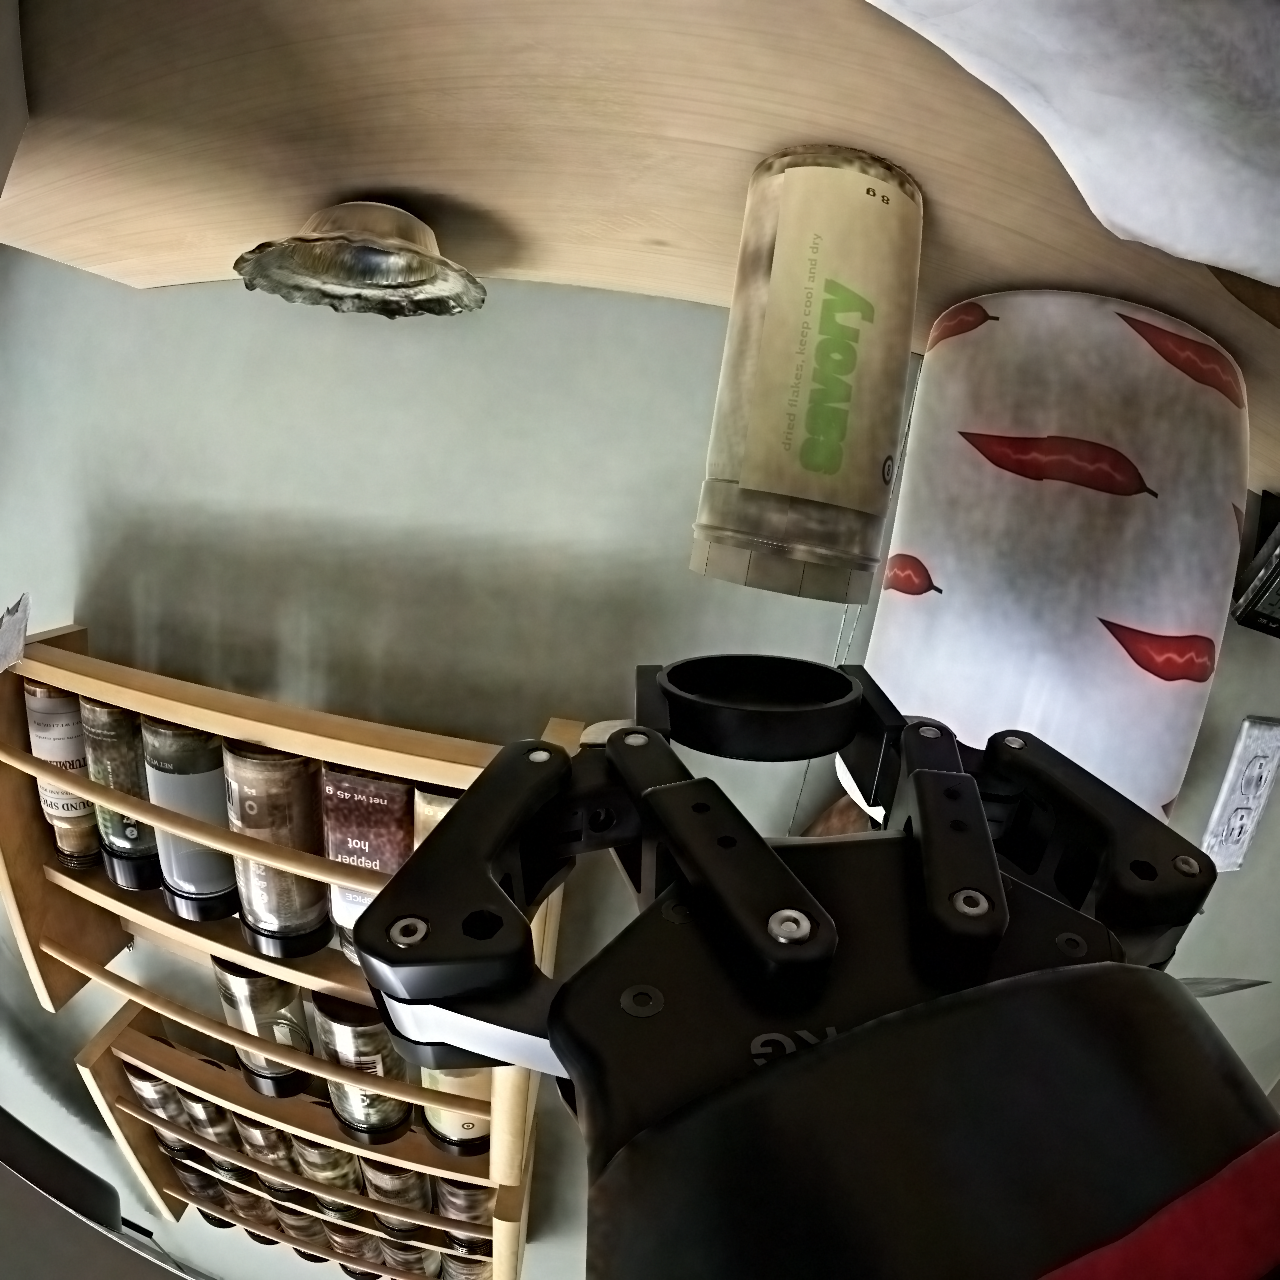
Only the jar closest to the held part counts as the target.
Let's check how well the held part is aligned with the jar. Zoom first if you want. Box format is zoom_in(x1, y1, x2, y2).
zoom_in(550, 510, 900, 860)
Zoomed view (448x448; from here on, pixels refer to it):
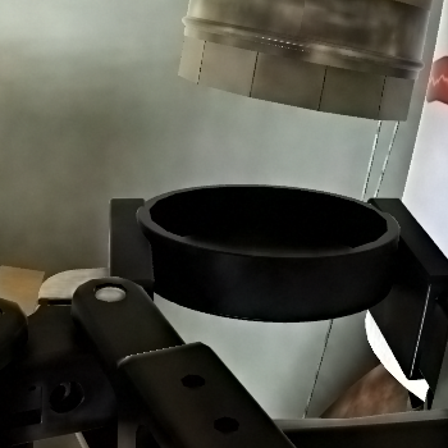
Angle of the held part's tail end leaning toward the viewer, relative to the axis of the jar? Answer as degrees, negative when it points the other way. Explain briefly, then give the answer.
Leading end at (268, 215)
10 mm back along its center line: (265, 265)
If it were straight, that would be at (258, 264)
The difference has a component of 0.7 px away from the viewer
At about 1.47 px/mm, that's 0.7 / 1.47 = 0.5 mm
Its tail end leans asin(0.5 / 10) = 3° that way, so its leading end points toward the viewer
Answer: -3
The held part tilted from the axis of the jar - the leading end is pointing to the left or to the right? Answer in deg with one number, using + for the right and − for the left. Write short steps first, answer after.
Leading end at (268, 215)
10 mm back along its center line: (265, 265)
If it were straight, that would be at (258, 264)
The difference has a component of 6.9 px to the right
At about 5.15 px/mm, that's 6.9 / 5.15 = 1.3 mm
Its tail end leans asin(1.3 / 10) = 7° that way, so its leading end points to the left
Answer: -7
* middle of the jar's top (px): (293, 95)
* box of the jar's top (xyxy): [179, 73, 406, 120]
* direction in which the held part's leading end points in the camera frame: [0.02, -0.98, -0.22]
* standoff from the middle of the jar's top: 23.1 mm
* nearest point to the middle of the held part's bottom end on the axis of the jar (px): (270, 212)
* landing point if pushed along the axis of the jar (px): (292, 96)
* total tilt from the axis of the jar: 8 degrees
